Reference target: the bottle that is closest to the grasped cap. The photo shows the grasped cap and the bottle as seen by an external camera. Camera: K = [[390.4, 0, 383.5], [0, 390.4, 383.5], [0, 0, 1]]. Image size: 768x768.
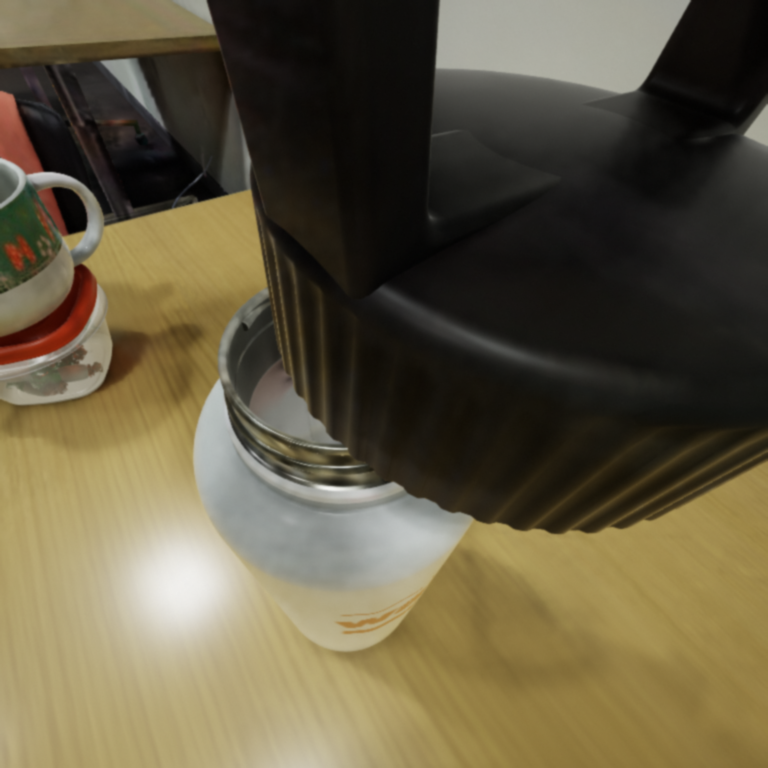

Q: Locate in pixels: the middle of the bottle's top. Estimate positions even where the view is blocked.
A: [345, 342]
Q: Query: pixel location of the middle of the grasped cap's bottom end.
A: [497, 315]
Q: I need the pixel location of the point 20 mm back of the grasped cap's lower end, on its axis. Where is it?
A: [551, 186]
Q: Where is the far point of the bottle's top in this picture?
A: [366, 268]
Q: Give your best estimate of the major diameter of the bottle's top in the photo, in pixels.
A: 252
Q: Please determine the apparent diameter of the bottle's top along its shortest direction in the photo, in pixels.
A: 184
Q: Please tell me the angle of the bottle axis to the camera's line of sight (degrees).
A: 44
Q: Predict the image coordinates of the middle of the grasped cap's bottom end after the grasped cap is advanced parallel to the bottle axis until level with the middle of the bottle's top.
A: [460, 411]
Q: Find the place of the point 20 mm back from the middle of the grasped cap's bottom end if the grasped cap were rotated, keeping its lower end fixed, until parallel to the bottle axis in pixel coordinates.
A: [548, 186]
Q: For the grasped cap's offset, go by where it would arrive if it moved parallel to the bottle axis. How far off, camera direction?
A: 15 mm too close to the camera.
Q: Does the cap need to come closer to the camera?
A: No.
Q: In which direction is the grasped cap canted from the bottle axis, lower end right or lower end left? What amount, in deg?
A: 1 deg left
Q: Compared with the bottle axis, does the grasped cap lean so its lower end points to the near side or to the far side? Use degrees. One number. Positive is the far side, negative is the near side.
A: -1
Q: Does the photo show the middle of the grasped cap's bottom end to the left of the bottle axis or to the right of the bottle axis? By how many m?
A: 0.028 m right
